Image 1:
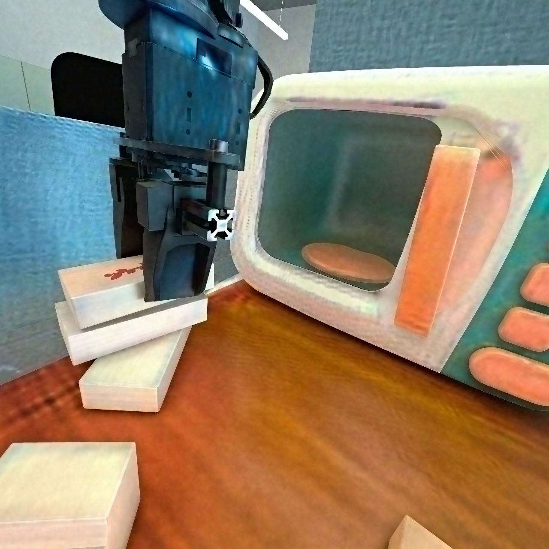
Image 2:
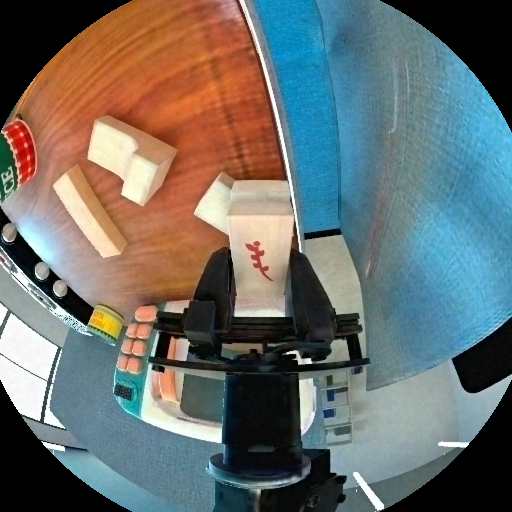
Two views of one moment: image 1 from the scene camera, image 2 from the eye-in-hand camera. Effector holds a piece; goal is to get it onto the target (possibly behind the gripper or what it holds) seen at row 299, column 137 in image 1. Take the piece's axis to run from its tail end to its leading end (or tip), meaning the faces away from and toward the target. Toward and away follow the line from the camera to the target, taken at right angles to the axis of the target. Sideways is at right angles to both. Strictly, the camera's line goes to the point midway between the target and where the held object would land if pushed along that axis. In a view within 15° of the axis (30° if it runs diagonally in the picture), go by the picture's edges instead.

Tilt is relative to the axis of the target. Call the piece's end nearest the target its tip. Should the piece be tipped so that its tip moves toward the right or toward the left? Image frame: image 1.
Its tip should move toward the left.
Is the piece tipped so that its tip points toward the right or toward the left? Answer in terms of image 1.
Its tip points toward the right.
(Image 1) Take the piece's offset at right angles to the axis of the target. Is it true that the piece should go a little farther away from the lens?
No
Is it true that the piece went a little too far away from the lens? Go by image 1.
Yes
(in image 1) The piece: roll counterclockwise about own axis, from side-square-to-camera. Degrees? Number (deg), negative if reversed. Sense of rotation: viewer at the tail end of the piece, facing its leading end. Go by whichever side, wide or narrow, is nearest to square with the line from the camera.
16
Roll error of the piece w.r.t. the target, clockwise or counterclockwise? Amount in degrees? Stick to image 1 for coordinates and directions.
0 deg
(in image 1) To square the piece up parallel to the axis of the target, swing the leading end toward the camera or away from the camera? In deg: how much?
0 deg
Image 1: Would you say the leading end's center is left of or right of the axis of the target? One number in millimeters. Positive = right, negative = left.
3.8
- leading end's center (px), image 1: (145, 292)
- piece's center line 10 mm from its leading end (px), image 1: (143, 274)
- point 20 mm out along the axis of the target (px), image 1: (135, 262)
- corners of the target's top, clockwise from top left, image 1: (53, 301), (182, 276), (208, 298), (66, 337)
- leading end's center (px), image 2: (260, 248)
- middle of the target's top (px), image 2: (260, 239)
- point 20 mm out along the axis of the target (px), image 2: (260, 265)
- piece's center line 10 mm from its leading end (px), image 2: (260, 260)
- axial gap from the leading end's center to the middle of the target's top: 3.2 mm
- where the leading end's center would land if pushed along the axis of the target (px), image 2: (260, 244)
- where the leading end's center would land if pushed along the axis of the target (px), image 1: (146, 298)
